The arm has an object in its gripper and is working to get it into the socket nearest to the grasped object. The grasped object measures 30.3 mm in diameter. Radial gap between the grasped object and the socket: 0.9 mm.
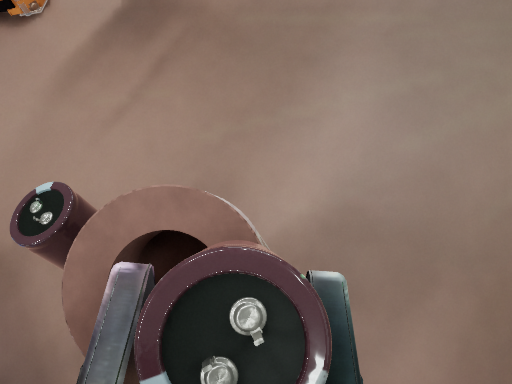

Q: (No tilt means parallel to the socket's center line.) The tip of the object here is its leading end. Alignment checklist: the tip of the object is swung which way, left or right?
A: left
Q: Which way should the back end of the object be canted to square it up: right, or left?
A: It should be canted left.
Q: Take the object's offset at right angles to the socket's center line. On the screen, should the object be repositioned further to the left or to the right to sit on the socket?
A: It should be repositioned further to the left.
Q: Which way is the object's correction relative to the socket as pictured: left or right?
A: Left
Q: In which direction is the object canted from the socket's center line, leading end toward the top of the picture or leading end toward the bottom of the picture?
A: down
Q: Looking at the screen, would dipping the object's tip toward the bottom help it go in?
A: No
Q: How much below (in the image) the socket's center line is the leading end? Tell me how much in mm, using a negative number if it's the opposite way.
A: 1.3
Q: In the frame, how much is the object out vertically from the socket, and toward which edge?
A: 1.3 mm, toward the bottom edge
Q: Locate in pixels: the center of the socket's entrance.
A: [165, 289]
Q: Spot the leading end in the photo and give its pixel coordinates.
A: [236, 300]
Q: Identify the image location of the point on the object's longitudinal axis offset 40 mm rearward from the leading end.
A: [234, 338]
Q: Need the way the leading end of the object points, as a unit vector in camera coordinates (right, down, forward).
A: [-0.03, 0.08, 1.00]
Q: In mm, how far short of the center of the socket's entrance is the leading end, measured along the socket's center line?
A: Unclear when looking along the axis: about 0 to 13 mm. A side view would help.
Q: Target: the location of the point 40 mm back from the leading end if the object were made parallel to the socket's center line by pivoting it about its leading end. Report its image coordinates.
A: [226, 349]
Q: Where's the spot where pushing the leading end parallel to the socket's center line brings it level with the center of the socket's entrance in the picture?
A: [238, 294]
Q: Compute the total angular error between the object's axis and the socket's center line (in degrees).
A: 3 degrees
